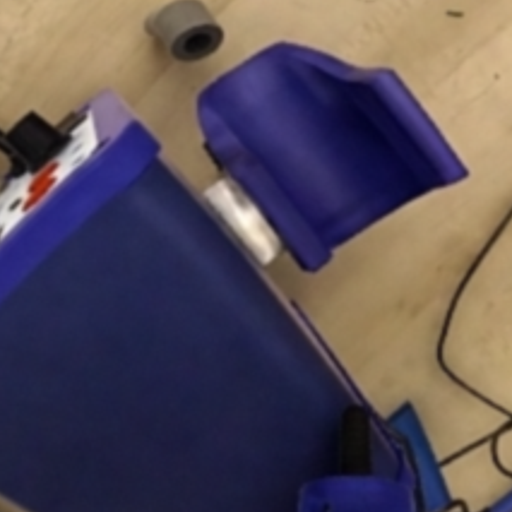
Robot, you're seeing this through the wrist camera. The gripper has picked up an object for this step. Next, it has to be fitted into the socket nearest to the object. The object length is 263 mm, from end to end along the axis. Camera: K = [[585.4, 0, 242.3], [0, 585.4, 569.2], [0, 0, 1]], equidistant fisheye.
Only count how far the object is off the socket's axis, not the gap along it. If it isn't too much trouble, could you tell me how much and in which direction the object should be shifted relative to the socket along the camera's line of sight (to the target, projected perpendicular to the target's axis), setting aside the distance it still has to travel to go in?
4.4 mm toward the camera

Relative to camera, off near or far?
Far

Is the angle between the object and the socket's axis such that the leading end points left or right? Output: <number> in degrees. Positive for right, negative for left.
21

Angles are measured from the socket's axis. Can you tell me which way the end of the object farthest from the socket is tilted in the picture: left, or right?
Left

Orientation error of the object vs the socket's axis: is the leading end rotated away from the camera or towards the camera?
Away

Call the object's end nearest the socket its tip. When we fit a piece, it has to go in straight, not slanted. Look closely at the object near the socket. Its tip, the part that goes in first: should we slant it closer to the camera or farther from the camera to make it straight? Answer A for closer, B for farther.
A

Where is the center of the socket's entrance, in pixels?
(197, 43)

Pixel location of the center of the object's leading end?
(355, 407)

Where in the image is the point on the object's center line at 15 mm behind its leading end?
(355, 458)

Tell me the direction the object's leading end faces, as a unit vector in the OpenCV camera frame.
[0.06, -0.99, 0.08]

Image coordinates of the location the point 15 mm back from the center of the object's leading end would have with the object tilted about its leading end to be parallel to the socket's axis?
(376, 456)

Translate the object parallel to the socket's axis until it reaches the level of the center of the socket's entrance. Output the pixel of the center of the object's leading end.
(179, 61)
